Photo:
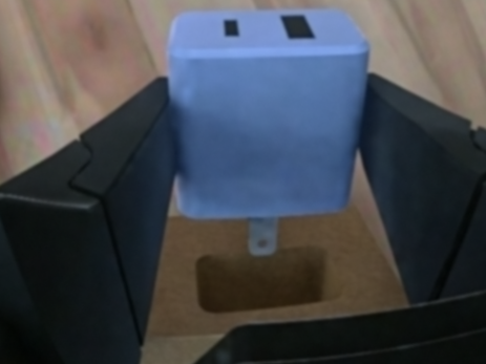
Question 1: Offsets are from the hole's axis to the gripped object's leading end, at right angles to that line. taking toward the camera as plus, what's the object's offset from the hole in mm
+5.7 mm
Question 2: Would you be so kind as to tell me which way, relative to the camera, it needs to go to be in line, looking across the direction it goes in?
Away from the camera
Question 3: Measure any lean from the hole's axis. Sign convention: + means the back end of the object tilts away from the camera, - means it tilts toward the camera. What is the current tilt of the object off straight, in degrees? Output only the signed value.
-6
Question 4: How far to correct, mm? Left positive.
-2.7 mm
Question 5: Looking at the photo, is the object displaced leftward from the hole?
Yes
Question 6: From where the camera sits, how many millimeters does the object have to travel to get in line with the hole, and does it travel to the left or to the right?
2.7 mm, to the right
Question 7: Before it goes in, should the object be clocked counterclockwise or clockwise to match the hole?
counterclockwise
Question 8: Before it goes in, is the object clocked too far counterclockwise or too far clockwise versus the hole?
clockwise
